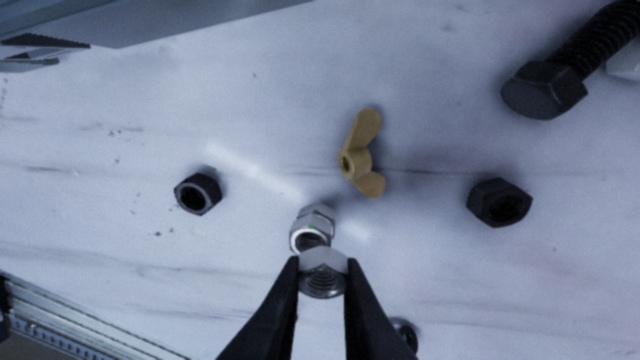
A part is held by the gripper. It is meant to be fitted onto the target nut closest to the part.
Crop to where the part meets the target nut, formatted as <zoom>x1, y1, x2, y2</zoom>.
<zoom>250, 180, 380, 310</zoom>
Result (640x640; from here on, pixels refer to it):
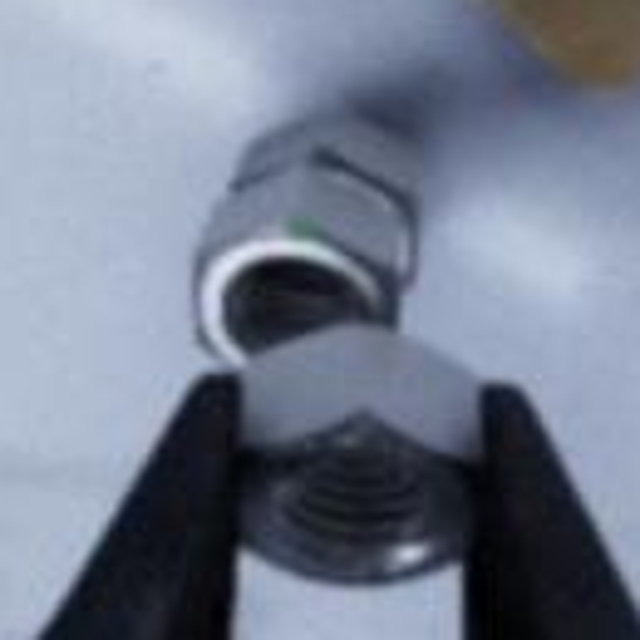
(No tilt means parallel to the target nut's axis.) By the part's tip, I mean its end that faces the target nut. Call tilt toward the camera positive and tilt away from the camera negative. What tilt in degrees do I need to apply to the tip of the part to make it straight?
-6.0°
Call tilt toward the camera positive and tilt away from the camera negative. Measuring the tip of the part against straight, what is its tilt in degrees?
+6.0°
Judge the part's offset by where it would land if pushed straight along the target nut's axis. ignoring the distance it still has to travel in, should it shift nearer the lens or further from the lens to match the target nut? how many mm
further from the lens, 1.6 mm
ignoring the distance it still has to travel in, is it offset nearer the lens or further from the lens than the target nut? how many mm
nearer the lens, 1.6 mm
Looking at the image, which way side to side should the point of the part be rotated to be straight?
Right
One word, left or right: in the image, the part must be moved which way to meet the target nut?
left
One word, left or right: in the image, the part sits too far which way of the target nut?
right
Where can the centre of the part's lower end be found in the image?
[357, 405]
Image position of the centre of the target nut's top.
[291, 316]
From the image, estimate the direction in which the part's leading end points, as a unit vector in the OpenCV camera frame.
[0.03, -0.51, 0.86]
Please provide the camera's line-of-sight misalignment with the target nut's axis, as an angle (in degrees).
42.1
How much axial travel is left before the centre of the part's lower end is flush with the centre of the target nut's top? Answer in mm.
12.3 mm
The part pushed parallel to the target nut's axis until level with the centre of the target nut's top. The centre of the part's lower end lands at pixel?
[369, 321]
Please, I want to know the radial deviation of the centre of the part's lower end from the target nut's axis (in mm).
8.8
